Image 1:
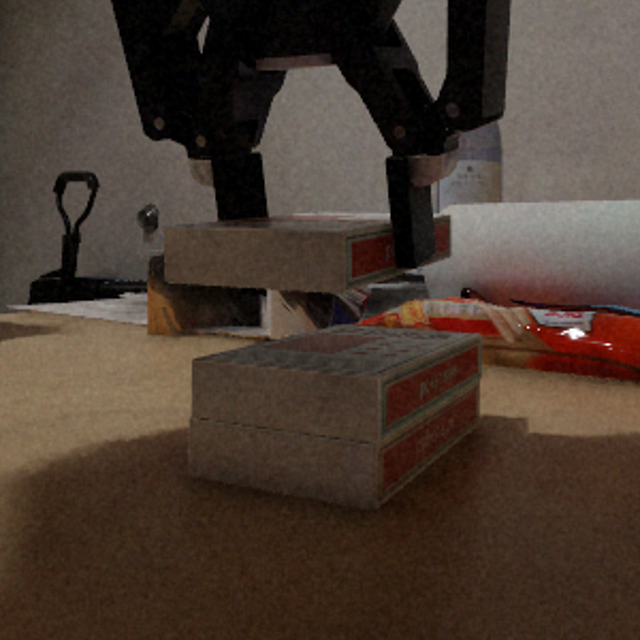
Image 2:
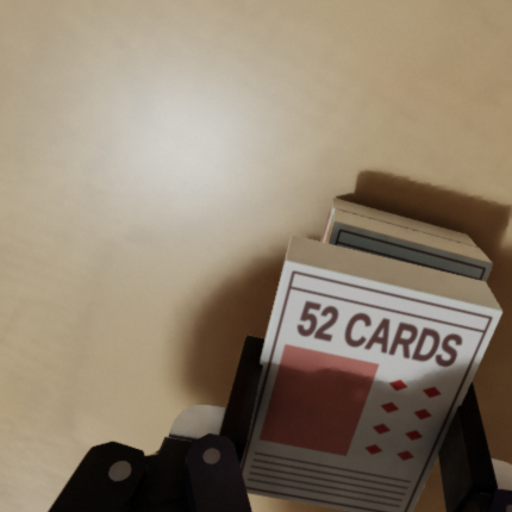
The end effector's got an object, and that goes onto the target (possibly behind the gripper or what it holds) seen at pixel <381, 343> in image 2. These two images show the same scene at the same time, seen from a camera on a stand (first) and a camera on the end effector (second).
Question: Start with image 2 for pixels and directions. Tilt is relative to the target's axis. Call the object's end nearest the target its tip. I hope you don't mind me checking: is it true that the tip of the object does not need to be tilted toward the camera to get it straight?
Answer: Yes

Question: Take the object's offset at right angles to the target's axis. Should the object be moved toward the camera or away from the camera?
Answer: away from the camera

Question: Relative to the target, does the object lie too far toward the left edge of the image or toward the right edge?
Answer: It lies too far toward the left edge.

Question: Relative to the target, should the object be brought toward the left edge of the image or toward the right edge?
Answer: It should be brought toward the right edge.
